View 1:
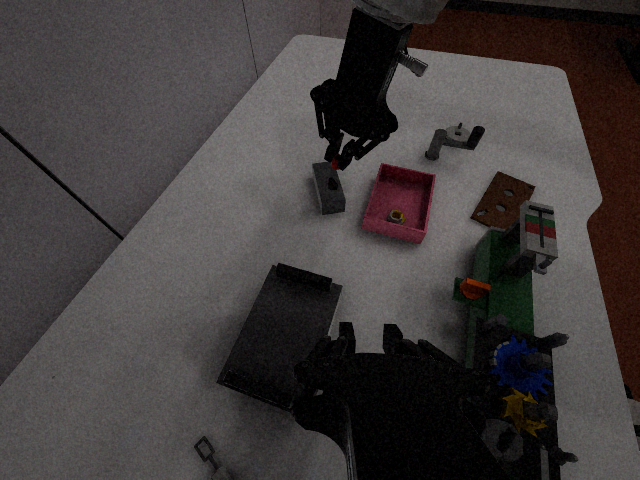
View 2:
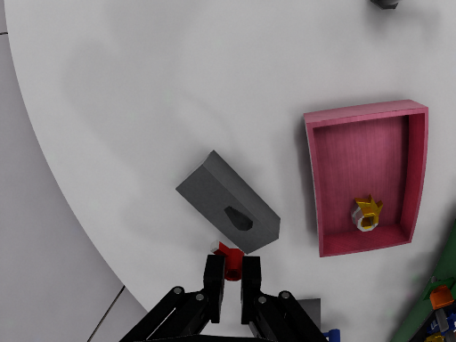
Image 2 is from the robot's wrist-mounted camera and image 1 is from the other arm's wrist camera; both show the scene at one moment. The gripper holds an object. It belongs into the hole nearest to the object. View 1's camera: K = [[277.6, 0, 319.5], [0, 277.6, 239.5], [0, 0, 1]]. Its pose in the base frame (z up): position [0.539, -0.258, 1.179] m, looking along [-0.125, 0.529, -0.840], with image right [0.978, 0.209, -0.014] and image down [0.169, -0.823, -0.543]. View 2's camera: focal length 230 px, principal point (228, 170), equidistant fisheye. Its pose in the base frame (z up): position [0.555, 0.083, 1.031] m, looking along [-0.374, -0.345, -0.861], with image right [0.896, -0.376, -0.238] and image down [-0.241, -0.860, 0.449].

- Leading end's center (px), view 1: (335, 163)
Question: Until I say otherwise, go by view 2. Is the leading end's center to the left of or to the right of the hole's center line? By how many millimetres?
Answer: 0 mm
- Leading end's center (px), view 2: (227, 250)
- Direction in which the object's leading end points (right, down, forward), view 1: [-0.13, 0.44, 0.89]
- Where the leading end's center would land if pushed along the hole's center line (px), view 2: (239, 215)
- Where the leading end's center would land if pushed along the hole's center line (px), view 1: (334, 182)
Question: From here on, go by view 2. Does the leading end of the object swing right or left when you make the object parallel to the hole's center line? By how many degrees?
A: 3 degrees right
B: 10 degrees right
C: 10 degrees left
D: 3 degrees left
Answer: B
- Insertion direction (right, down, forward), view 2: [0.24, -0.45, 0.86]
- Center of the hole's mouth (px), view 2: (238, 218)
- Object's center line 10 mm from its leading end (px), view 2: (226, 264)
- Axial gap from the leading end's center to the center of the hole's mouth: 33 mm
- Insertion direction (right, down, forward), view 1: [0.01, 0.54, 0.84]
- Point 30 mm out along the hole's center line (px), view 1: (332, 166)
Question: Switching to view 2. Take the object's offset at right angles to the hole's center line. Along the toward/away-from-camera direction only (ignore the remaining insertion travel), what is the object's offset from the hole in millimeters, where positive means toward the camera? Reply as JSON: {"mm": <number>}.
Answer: {"mm": 3}
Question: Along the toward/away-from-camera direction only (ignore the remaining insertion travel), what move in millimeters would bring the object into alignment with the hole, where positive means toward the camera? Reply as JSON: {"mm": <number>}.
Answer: {"mm": -3}
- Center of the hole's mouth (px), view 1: (332, 183)
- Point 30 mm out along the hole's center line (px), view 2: (227, 250)
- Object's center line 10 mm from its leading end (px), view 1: (336, 157)
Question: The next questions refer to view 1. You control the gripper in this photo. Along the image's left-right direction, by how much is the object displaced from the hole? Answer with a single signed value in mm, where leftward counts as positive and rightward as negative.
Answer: -3 mm
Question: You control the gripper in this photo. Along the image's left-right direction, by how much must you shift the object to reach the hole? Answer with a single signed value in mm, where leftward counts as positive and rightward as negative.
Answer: +3 mm
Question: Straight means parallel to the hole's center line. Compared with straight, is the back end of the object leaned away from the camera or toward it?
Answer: Toward the camera
